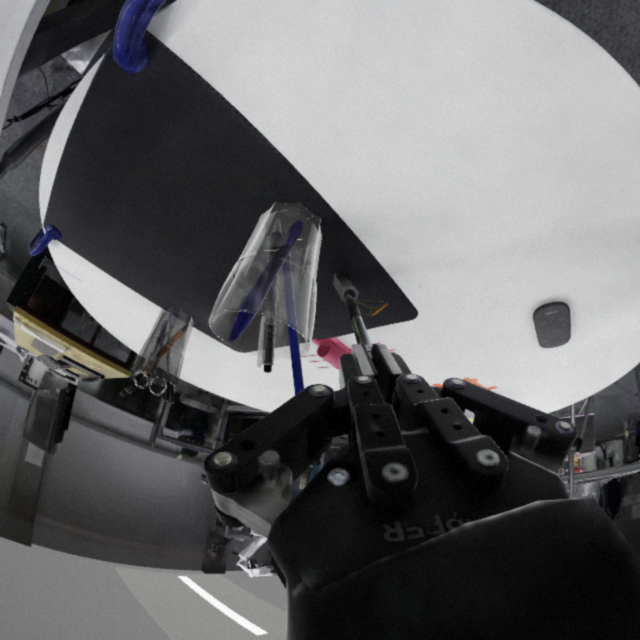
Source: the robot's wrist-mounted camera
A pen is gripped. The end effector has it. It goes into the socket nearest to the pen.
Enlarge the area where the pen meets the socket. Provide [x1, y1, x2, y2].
[300, 240, 400, 340]
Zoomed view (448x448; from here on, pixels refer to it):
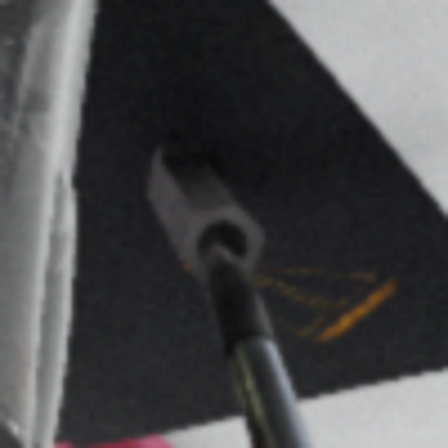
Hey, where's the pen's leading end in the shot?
(215, 247)
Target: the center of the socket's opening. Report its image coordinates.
(222, 246)
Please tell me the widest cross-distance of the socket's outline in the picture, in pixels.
52
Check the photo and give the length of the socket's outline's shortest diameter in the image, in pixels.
49
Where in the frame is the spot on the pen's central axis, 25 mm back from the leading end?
(227, 282)
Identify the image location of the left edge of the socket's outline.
(196, 246)
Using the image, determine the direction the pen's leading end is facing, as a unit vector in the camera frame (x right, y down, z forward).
[0.00, -0.33, 0.95]
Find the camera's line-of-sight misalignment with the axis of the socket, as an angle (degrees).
17
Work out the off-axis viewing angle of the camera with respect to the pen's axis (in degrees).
15
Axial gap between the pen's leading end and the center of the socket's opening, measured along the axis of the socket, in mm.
Unclear from this far: probably 0 to 11 mm. A closer look would help.
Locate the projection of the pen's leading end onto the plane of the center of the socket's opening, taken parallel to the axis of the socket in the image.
(212, 242)
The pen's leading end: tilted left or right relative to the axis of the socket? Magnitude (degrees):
4° right
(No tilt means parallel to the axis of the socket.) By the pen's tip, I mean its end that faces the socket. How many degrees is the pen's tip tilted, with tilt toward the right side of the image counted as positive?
4°
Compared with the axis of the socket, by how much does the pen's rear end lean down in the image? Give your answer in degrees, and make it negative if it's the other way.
0
